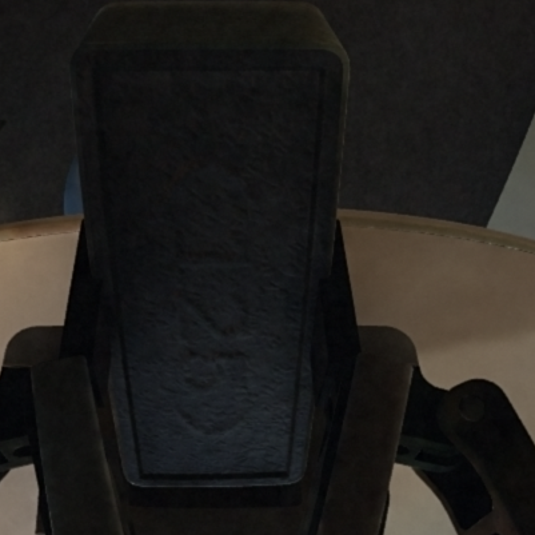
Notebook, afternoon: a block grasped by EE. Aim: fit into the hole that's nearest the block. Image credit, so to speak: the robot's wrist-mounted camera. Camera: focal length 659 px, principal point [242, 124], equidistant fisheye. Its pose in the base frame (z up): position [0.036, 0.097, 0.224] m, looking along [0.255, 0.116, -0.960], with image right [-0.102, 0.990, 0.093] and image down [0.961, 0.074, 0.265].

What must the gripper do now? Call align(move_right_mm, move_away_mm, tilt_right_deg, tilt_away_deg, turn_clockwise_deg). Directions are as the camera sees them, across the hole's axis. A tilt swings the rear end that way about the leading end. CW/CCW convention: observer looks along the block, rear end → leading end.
align(0.3, 0.0, 8, -15, -1)
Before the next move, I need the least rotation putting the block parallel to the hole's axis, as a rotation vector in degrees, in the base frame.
[-2, 16, -4]
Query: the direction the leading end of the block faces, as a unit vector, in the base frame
[0.98, 0.10, -0.16]
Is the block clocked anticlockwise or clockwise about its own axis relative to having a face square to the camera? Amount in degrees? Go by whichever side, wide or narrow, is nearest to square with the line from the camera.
0 degrees
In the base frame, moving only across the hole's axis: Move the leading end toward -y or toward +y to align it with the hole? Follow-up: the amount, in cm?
+y, 0.03 cm
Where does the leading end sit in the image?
[213, 447]
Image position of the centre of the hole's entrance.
[212, 456]
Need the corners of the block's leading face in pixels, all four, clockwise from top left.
[138, 408], [287, 406], [298, 485], [131, 488]
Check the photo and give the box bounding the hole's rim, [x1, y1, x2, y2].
[124, 405, 303, 506]
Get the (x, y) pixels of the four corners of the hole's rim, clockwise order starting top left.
[128, 405], [293, 408], [303, 505], [124, 506]
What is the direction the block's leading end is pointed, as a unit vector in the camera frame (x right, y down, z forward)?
[-0.02, 0.91, 0.42]
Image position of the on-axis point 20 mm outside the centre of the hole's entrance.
[218, 432]
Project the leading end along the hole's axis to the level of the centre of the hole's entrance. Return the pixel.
[211, 456]
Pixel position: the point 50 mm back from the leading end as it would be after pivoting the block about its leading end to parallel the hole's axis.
[230, 370]
